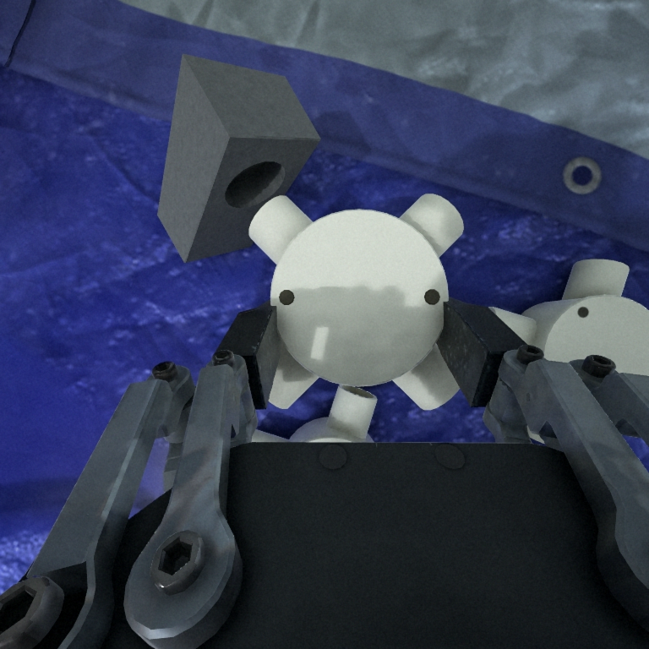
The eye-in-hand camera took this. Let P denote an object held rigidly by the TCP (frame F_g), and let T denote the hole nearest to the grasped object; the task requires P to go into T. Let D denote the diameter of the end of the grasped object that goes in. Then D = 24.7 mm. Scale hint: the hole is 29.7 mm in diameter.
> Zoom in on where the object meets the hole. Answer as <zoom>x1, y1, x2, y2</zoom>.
<zoom>140, 170, 480, 510</zoom>
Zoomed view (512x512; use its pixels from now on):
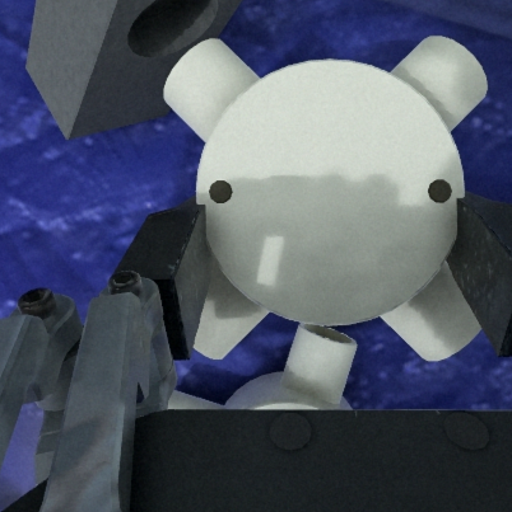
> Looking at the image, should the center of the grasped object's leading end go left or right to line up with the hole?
right
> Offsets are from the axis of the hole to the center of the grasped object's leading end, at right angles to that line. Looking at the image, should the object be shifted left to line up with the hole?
No
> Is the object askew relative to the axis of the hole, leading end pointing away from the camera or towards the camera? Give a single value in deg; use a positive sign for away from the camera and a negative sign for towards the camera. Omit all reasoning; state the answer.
1
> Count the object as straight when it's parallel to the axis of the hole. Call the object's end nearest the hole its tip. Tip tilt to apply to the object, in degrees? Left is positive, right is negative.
-15°
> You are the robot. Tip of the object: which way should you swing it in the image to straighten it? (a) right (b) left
a
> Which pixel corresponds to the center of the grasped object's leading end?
x=193, y=71
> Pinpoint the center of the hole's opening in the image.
x=174, y=25
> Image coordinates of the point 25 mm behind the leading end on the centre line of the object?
x=252, y=130
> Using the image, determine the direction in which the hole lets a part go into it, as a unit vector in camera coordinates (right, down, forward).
[-0.49, -0.87, 0.01]
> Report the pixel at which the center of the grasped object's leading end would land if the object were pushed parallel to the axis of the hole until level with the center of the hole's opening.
x=169, y=29
